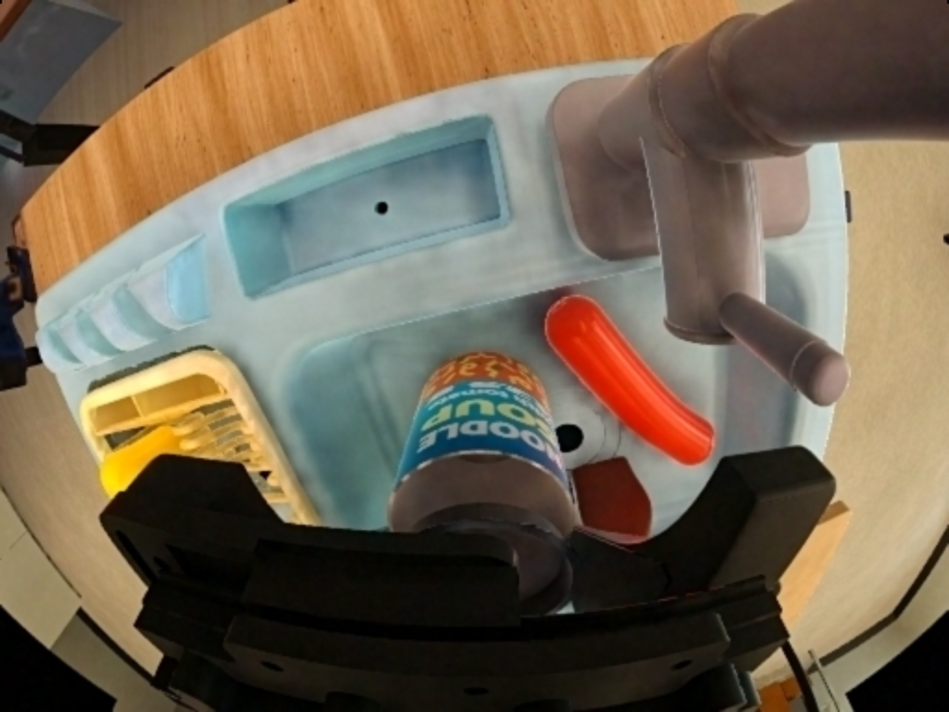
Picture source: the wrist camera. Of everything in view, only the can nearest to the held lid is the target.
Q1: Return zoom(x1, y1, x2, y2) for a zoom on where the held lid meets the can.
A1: zoom(310, 360, 630, 680)
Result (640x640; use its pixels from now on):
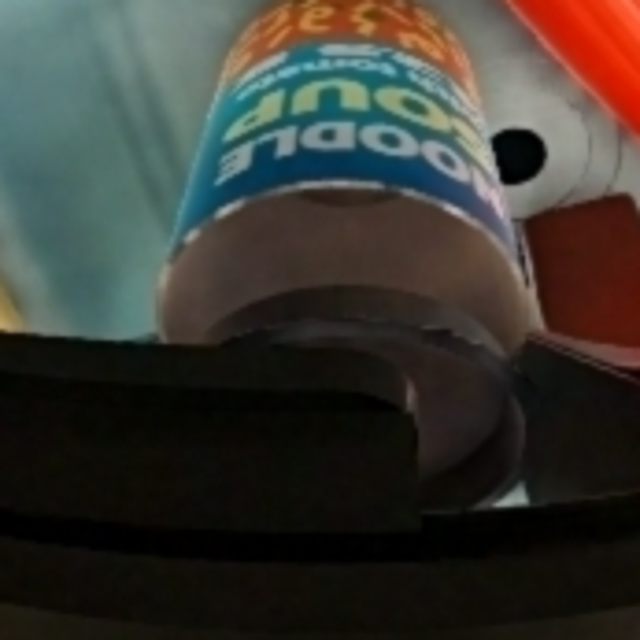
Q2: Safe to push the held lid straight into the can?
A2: Not yet. Shift the held lid 0.8 mm left and 17.2 mm closer to the camera. Then push it straight in.
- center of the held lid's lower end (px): (345, 404)
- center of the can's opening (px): (342, 332)
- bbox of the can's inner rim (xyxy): [162, 186, 522, 440]
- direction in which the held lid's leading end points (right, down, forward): [0.00, -0.37, 0.93]
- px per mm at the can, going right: 6.1
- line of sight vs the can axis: 45°
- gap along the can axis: 1.3 mm
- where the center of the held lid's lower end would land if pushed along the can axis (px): (345, 398)
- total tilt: 2°
